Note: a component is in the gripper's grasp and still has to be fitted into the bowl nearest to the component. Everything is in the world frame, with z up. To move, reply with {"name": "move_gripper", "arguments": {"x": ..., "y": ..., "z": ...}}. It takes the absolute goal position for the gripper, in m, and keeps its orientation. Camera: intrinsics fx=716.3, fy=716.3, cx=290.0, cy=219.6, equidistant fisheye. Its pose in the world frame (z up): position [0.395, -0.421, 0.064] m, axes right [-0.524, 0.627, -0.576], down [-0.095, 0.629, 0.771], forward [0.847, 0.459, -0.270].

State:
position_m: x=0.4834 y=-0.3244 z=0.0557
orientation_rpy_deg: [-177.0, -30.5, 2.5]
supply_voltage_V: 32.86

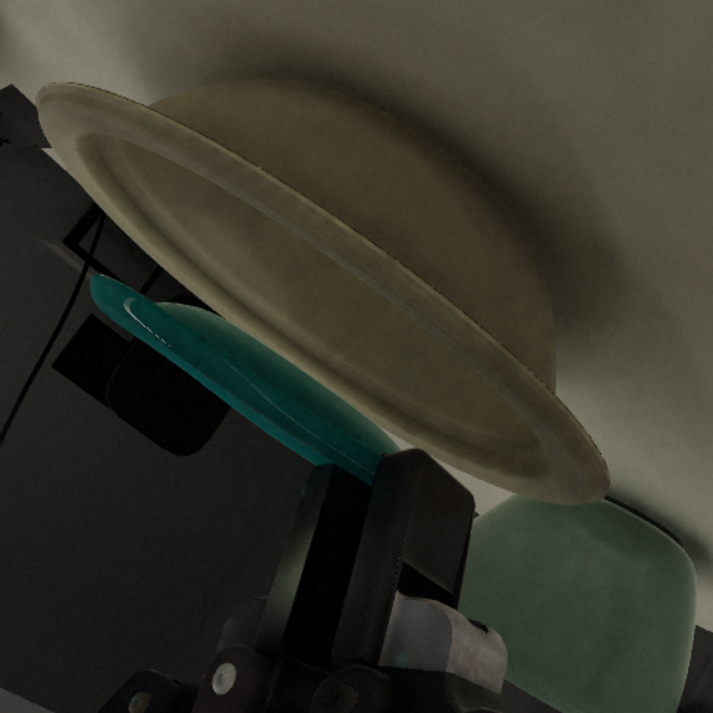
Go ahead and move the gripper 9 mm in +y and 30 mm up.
{"name": "move_gripper", "arguments": {"x": 0.4834, "y": -0.3154, "z": 0.0857}}
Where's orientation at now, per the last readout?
[-177.0, -30.5, 2.5]
